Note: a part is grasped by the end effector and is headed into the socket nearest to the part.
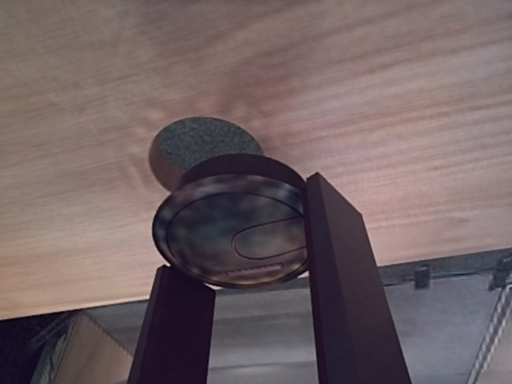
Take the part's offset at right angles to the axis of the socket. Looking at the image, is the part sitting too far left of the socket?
No
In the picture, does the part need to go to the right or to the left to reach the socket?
It needs to go to the left.
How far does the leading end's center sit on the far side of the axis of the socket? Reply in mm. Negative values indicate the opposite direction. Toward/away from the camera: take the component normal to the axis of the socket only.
-13.7
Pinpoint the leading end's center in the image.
[243, 206]
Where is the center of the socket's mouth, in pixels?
[207, 166]
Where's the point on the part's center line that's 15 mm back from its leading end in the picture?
[241, 245]
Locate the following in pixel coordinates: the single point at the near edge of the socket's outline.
[211, 117]
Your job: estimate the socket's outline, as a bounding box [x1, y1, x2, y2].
[149, 117, 265, 205]
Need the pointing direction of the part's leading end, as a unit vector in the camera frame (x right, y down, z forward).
[0.01, -0.70, 0.71]
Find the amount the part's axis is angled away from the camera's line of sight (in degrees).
46.7 degrees
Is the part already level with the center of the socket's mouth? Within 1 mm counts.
no
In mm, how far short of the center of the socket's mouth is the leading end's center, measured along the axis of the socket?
31.7 mm
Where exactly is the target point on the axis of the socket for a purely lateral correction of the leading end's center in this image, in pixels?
[197, 230]
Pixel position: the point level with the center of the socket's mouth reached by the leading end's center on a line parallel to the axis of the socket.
[247, 142]
